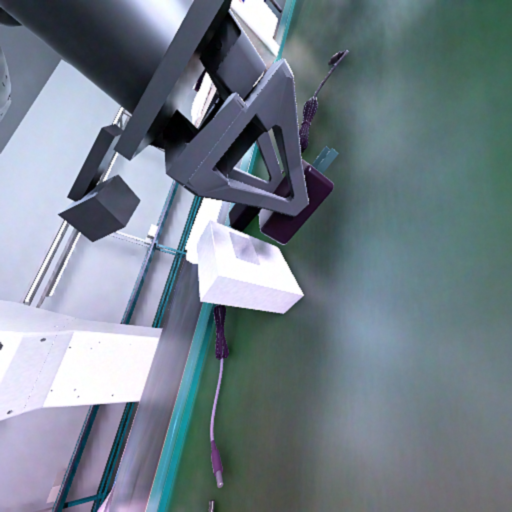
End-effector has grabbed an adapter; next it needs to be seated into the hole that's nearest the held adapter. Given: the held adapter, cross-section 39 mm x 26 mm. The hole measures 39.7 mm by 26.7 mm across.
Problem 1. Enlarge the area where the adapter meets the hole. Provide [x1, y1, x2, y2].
[170, 90, 390, 310]
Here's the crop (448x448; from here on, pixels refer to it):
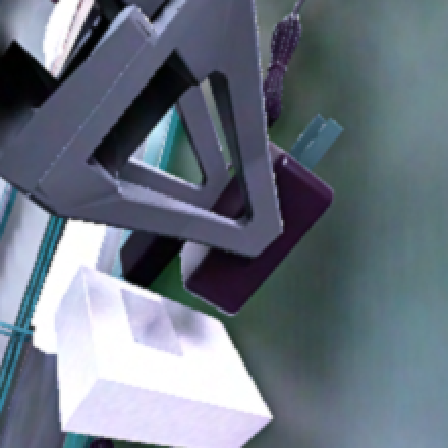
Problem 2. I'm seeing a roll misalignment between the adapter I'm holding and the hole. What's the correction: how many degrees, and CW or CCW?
16° CCW
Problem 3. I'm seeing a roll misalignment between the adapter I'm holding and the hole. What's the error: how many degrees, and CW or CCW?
16° CW
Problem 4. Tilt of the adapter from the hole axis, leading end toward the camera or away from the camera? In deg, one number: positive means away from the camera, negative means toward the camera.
1
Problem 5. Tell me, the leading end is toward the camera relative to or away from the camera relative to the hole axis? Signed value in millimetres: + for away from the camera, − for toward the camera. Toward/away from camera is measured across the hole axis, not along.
5
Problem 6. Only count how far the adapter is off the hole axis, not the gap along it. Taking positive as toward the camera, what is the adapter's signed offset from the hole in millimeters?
-5 mm
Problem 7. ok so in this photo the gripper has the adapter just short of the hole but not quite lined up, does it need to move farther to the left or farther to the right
farther to the left
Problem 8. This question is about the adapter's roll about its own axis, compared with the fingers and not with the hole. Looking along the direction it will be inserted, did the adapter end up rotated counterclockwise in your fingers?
No
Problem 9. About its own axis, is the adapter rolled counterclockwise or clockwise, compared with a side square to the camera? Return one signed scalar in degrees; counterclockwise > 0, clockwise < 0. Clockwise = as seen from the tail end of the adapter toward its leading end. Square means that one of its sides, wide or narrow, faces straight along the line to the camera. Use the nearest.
20
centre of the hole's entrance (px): (151, 321)
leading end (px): (203, 285)
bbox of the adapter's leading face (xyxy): [178, 255, 231, 319]
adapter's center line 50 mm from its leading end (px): (279, 186)
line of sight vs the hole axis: 63°
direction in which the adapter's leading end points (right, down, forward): [-0.55, 0.69, 0.47]
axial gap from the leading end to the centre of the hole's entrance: 27 mm
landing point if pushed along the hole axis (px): (170, 329)
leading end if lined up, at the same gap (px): (184, 275)
